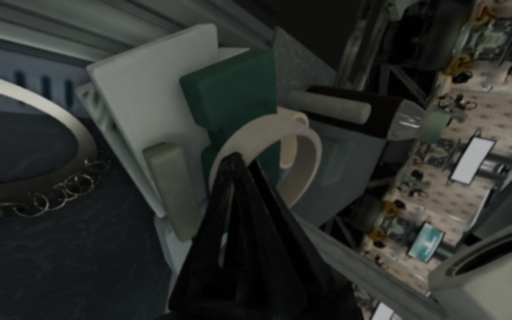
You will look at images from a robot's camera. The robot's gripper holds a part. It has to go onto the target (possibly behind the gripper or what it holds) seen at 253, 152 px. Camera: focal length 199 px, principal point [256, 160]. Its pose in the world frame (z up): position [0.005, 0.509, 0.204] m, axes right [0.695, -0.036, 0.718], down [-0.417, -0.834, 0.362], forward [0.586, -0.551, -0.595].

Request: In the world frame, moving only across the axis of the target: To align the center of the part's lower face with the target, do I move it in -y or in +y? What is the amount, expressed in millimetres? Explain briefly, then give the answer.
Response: Move down in the image ≈ -8.8 mm, along [-0.68, -0.73, 0.00]
Move away from the camera ≈ 19.7 mm, along [0.73, -0.68, 0.00]
y: -8.8 × -0.73 + 19.7 × -0.68 = -7.0 mm
Answer: -y, 7.0 mm
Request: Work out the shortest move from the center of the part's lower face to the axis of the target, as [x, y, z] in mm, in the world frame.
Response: [20.5, -6.9, 0.0]
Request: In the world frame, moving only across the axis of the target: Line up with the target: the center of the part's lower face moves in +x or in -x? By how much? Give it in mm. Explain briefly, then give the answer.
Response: Move down in the image ≈ -8.8 mm, along [-0.68, -0.73, 0.00]
Move away from the camera ≈ 19.7 mm, along [0.73, -0.68, 0.00]
x: -8.8 × -0.68 + 19.7 × 0.73 = 20.4 mm
Answer: +x, 20.4 mm
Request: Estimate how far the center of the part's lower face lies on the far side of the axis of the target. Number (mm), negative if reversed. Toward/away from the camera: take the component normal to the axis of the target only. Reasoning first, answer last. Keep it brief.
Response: Leading end at [261, 167], target at [253, 152]
Gap along the axis ≈ 29.7 mm
Pushed straight on, it lands at [236, 154]
Its miss has a component of 13.6 px toward the camera
Scale that way ≈ 0.69 px/mm
Offset = 13.6 / 0.69 = 19.7 mm
Answer: -19.7
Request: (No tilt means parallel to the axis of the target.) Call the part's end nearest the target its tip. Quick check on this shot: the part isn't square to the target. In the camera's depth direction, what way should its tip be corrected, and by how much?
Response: Toward the camera, 5°
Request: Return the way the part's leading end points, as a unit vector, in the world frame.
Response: [0.19, 0.09, -0.98]
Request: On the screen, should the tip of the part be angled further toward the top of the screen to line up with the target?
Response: No
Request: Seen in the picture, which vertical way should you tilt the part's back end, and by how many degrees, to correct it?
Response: Up, 12°
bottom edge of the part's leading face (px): [230, 210]
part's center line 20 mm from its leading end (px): [277, 182]
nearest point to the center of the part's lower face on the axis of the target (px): [277, 163]
